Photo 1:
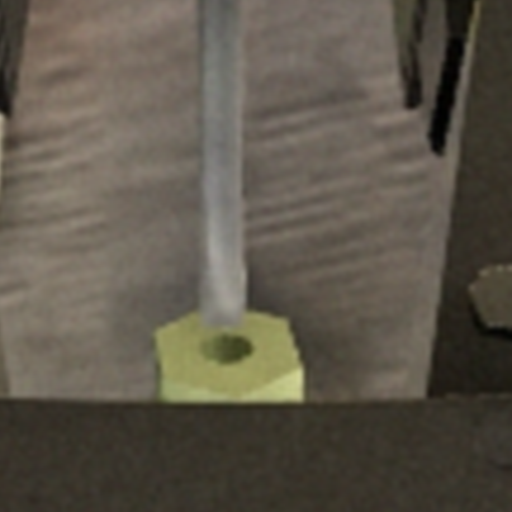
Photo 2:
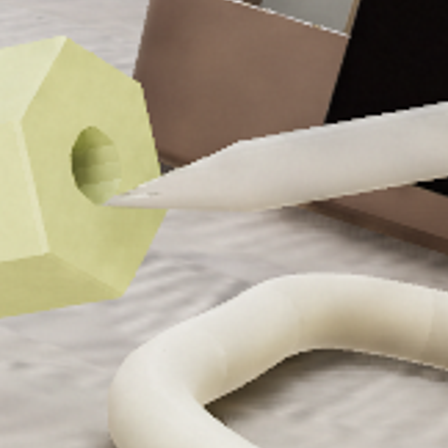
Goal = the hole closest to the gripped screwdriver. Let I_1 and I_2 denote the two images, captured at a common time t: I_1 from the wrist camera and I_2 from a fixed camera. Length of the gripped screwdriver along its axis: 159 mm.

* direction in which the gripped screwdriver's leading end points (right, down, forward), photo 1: [-0.07, 0.91, 0.41]
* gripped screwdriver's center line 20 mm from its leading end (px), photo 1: (221,204)
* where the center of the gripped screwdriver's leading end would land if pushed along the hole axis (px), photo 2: (104,203)
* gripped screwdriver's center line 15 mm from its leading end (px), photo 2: (276,171)
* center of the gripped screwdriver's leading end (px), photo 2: (120,200)
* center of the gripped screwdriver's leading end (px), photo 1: (222,326)
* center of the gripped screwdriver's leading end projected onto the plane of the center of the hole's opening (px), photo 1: (222,335)
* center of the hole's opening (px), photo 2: (96,165)
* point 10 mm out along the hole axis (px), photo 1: (226,290)
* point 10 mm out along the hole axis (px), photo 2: (199,146)
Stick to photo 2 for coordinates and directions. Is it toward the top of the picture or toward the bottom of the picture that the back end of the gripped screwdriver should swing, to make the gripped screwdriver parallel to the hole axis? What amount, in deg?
0.3° down
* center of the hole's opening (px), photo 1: (226,349)
